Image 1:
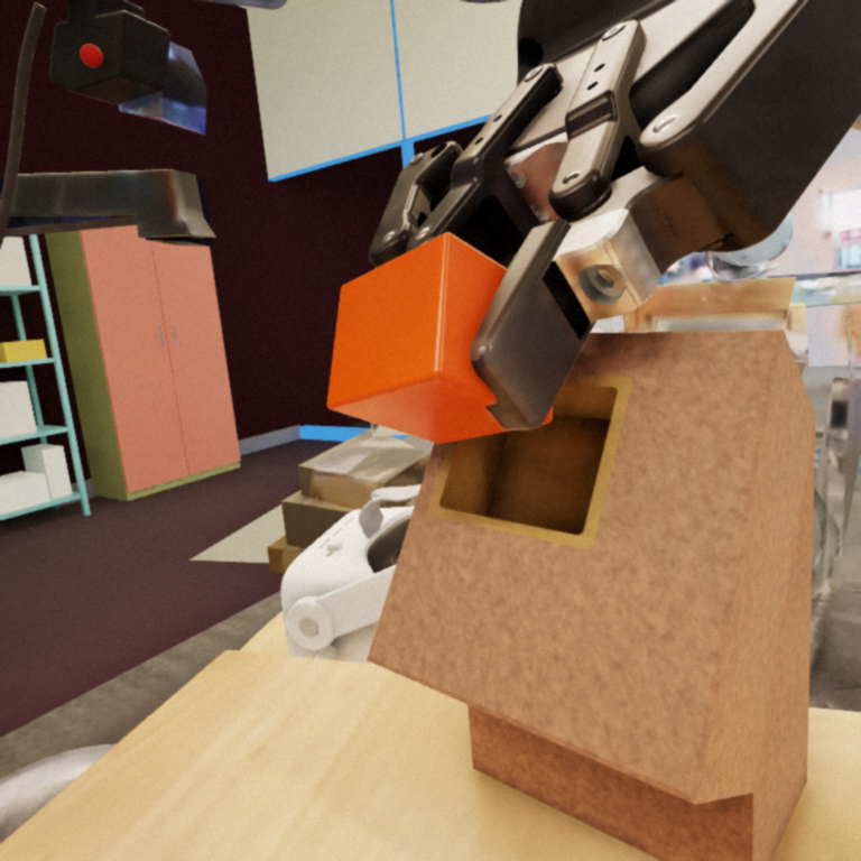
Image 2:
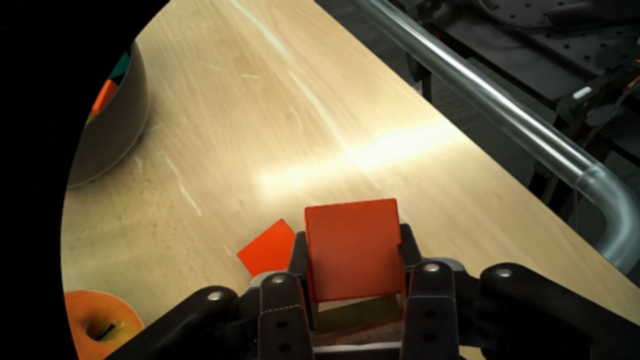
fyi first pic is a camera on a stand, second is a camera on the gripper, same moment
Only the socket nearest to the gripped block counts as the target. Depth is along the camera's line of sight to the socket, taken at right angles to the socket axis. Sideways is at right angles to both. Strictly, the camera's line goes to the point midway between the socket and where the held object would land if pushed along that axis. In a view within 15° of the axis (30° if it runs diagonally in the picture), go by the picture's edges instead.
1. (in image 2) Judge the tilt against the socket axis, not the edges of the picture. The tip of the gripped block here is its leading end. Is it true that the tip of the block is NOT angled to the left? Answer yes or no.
no
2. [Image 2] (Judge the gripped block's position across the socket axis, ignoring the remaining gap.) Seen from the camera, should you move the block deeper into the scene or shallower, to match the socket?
Deeper
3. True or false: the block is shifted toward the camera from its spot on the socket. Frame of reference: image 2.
True
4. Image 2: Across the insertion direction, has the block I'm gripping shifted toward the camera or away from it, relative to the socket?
It has shifted toward the camera.
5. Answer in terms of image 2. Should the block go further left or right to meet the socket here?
left
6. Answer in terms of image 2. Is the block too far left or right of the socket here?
right
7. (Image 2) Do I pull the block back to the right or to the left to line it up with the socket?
left
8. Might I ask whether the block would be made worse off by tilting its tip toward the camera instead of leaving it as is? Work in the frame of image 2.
Yes
